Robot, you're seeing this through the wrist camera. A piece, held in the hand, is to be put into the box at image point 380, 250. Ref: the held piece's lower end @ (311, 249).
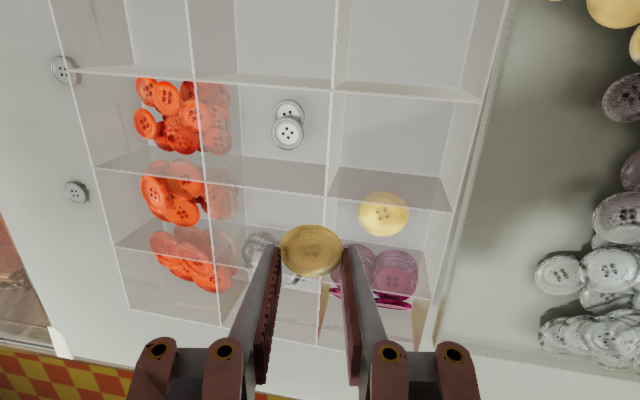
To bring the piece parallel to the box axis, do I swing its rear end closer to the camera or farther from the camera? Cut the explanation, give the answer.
closer
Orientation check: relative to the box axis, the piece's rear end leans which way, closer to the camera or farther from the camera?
farther
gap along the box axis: 7.6 mm
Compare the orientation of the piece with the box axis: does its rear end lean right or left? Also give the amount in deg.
right, 9°
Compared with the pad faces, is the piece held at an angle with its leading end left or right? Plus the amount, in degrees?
Hard to tell from this view: probably between 21° left and 13° right. I'd look again from closer, or from another side.
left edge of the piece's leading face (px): (280, 245)
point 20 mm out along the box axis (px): (379, 276)
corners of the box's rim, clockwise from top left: (326, 198), (452, 214), (431, 299), (321, 280)
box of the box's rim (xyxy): [321, 198, 452, 299]
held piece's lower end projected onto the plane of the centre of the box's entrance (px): (314, 241)
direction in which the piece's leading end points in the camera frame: [0.05, -0.49, 0.87]
